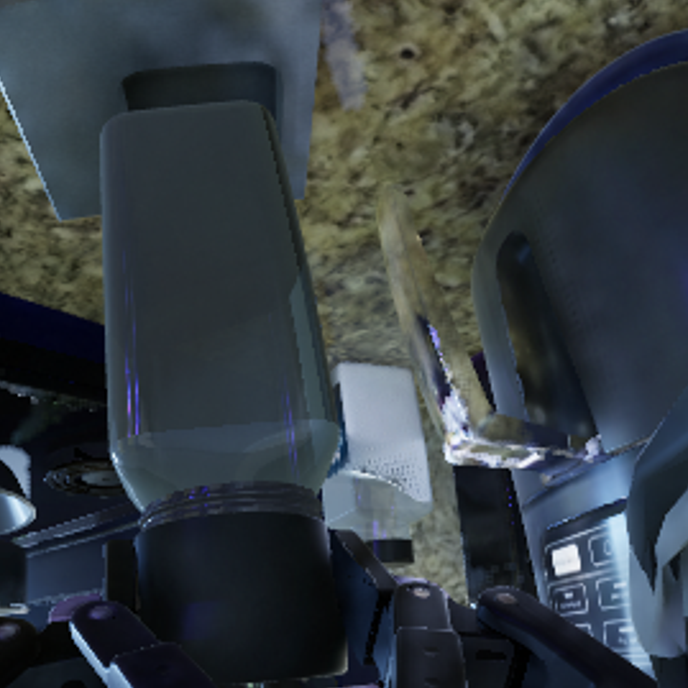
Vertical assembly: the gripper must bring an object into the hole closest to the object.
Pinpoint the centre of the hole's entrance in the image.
(204, 122)
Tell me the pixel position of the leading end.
(191, 158)
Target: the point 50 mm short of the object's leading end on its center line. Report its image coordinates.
(205, 267)
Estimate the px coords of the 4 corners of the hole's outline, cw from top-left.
(112, 74), (284, 60), (280, 167), (137, 178)
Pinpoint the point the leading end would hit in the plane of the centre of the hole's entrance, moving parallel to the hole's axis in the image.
(187, 116)
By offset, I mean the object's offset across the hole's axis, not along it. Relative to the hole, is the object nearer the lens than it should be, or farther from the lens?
Nearer
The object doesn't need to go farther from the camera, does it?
Yes, it does.
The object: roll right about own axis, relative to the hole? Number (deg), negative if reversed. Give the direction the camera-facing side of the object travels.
1
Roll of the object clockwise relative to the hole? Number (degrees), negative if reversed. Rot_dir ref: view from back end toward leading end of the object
1
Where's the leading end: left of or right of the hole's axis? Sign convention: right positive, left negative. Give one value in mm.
-6.3
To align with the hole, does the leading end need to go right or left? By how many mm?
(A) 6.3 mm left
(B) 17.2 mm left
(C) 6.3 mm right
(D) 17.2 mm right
C
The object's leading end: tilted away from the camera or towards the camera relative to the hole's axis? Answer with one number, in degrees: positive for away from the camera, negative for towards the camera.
2
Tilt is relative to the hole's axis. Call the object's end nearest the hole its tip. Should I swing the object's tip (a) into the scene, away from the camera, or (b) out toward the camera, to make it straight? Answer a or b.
b
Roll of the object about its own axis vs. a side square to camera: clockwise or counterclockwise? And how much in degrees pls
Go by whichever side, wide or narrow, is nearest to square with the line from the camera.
clockwise, 2°
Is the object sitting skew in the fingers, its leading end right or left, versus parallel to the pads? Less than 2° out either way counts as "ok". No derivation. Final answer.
ok
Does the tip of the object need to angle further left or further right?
Further right
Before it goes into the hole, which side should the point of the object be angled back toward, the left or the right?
It should be angled back toward the right.
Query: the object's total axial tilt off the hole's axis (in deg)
2°
